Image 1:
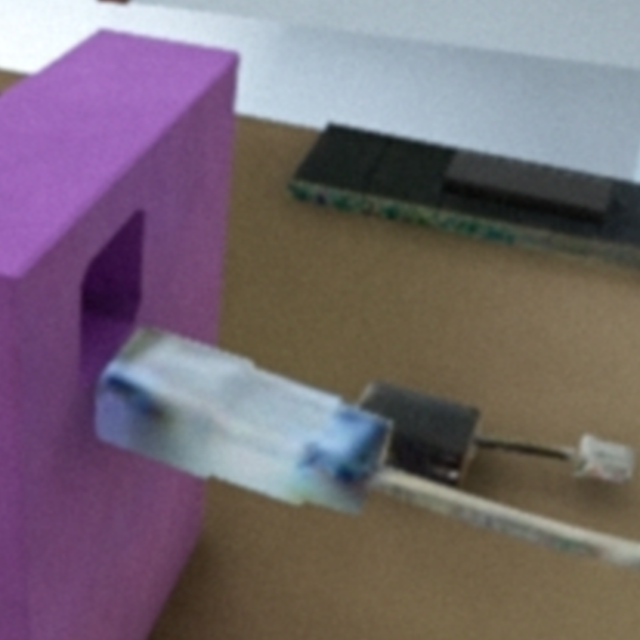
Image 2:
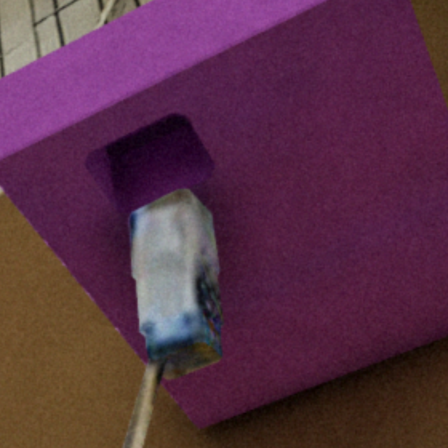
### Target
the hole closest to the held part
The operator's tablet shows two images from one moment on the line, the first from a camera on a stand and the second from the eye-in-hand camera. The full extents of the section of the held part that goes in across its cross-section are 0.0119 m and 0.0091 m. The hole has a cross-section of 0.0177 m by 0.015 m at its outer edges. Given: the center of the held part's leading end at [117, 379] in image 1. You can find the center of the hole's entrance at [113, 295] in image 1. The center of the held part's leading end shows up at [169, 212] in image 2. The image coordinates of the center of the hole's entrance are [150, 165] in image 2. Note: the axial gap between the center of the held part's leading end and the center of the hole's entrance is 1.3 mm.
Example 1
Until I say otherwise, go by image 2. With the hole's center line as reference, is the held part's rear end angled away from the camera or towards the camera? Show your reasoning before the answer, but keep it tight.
If it were straight, the held part would be seen about 43° from end-on
It's seen about 46° from end-on
Its rear end leans 46 - 43 = 3° away from the camera, so its leading end points towards the camera
Answer: Away
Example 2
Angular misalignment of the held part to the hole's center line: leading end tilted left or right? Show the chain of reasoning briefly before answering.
Leading end at [169, 212]
30 mm back along its center line: [190, 362]
If it were straight, that would be at [199, 353]
The difference has a component of 11.0 px left
At about 7.02 px/mm, that's 11.0 / 7.02 = 1.6 mm
Its rear end leans asin(1.6 / 30) = 3° that way, so its leading end points right
Answer: Right
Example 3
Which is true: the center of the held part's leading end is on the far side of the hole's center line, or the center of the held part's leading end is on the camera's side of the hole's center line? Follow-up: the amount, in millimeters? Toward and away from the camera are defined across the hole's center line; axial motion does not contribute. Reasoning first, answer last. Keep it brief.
Image 2: leading end at [169, 212], hole at [150, 165]
Image 1: leading end at [117, 379], hole at [113, 295]
Let g be the gap along the axis, d the offset away from image 2's camera, and s the offset to the right in image 2
s ≈ 1.4 mm
In image 2 it looks 8.1 mm out along the axis: 0.65 g + 0.76 d - 0.01 s = 8.1
In image 1 it looks 2.5 mm out along the axis: 0.95 g + 0.09 d + 0.3 s = 2.5
Solving: g = 1.3 mm, d = 9.6 mm
Answer: Far side, 9.6 mm
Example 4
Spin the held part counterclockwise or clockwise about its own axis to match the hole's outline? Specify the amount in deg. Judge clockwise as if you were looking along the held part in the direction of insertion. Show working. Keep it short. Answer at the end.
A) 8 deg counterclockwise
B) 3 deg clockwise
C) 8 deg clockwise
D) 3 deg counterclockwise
Across its leading end, its midline runs from [139, 227] to [199, 197]
Matched to the hole, that would run from [137, 225] to [201, 199]
So it's rolled about 8° counterclockwise
Answer: C
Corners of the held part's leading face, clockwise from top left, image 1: [140, 317], [139, 377], [94, 442], [93, 381]
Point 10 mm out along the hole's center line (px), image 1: [203, 316]
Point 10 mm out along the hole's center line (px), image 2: [159, 207]
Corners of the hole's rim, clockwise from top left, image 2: [78, 157], [181, 108], [220, 173], [121, 217]
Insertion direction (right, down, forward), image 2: [-0.09, -0.70, 0.70]
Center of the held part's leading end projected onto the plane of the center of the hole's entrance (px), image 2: [168, 207]
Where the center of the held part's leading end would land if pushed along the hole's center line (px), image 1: [106, 376]
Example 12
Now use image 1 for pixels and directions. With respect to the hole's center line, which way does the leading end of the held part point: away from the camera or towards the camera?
Away
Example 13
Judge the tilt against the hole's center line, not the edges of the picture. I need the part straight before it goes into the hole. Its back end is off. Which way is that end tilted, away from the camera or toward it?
Toward the camera.
